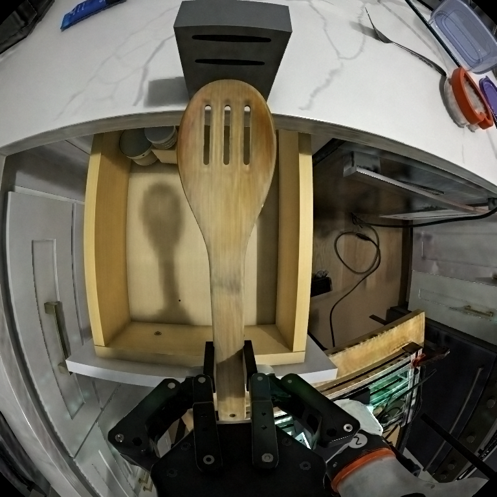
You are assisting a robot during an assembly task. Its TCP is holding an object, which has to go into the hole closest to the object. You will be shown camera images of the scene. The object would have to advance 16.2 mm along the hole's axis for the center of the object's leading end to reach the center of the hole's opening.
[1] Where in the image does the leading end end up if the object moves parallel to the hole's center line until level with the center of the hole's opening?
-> (230, 62)

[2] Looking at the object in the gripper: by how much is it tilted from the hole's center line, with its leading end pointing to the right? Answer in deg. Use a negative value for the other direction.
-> -1

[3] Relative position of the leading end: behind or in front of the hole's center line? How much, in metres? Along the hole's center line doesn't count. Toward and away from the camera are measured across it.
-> behind, 0.0003 m

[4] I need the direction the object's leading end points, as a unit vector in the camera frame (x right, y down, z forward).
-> [0.02, -0.97, -0.25]

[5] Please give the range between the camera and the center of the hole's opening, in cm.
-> 17.1 cm

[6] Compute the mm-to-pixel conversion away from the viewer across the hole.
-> 0.9

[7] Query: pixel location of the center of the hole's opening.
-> (229, 62)

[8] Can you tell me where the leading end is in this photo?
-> (229, 79)

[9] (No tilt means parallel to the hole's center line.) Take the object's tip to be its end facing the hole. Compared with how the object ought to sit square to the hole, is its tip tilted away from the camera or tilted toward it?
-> Toward it

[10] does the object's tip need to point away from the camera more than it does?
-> yes

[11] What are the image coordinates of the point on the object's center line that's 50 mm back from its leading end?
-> (226, 151)

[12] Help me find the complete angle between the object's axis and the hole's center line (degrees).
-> 11°
